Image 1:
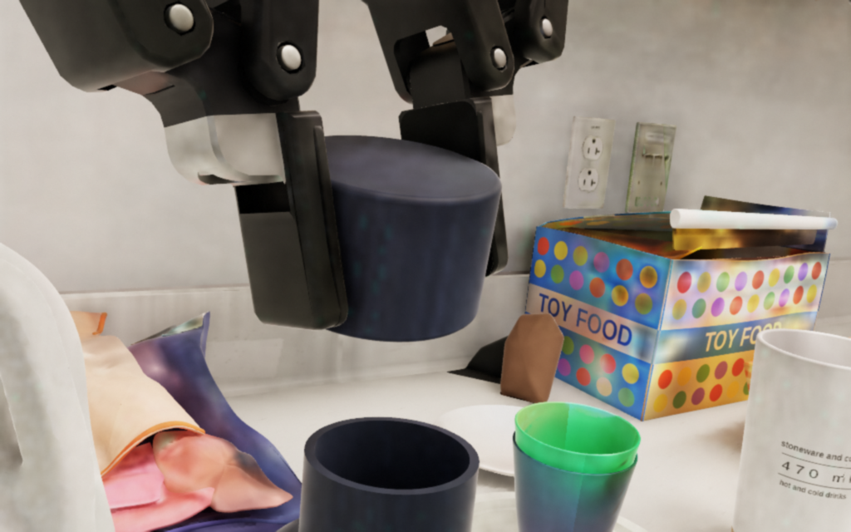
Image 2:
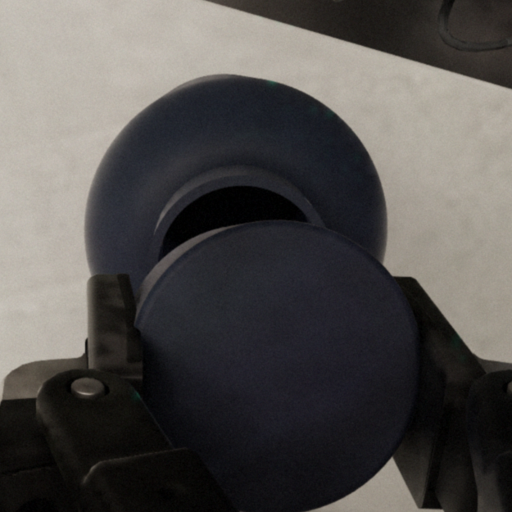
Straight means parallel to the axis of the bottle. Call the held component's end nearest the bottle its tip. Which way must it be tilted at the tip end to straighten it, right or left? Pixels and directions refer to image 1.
right

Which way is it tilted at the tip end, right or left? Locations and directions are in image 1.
left

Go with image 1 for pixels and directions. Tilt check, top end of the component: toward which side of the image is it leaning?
Right

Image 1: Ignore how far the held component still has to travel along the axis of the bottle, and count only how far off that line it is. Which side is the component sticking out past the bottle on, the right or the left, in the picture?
left

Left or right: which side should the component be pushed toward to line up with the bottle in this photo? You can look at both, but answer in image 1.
right

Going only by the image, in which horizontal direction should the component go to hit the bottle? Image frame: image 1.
Rightward

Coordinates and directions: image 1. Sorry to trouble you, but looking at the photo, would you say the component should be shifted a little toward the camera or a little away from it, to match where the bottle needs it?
toward

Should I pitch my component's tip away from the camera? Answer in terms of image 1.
No.
